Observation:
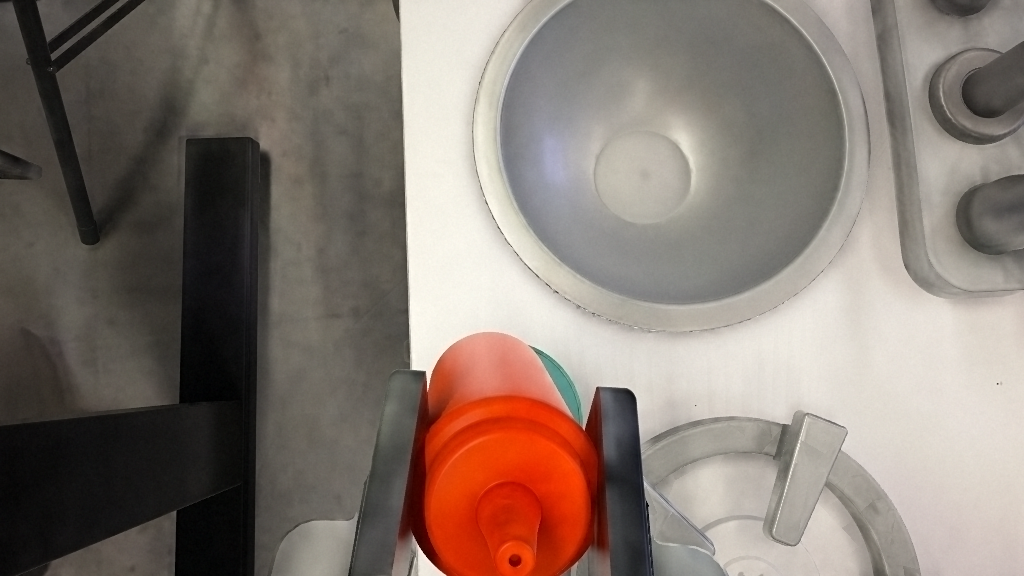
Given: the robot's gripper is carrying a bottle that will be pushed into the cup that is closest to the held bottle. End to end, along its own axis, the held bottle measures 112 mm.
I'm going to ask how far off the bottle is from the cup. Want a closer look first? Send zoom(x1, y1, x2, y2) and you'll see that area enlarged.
zoom(340, 160, 750, 570)
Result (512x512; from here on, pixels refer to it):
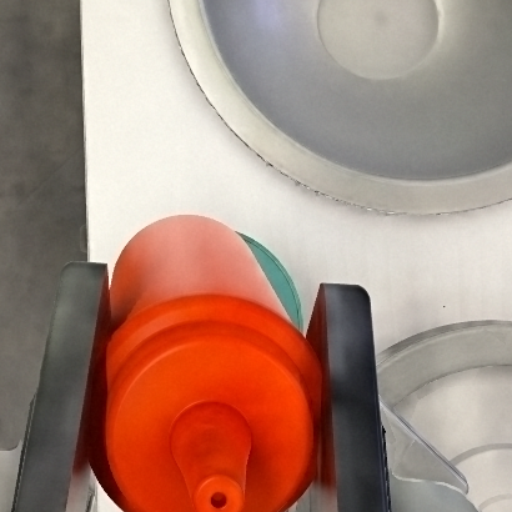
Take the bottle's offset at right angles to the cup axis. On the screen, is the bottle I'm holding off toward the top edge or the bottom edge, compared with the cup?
top
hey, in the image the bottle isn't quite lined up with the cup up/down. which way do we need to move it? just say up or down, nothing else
down
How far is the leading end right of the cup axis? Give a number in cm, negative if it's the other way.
-0.39
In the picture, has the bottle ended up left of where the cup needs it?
Yes
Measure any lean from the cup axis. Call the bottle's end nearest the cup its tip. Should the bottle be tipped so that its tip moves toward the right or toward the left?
Its tip should move toward the right.
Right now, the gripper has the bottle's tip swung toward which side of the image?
Left
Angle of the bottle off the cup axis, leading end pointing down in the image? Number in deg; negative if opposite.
-11
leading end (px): (186, 287)
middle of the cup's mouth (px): (203, 326)
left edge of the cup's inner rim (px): (106, 326)
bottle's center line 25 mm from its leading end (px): (190, 313)
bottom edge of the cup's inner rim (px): (202, 425)
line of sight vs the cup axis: 3°
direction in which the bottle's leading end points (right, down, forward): [-0.07, -0.07, 1.00]
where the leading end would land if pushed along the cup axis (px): (186, 287)
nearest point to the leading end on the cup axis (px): (203, 328)
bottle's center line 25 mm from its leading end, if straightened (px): (184, 289)
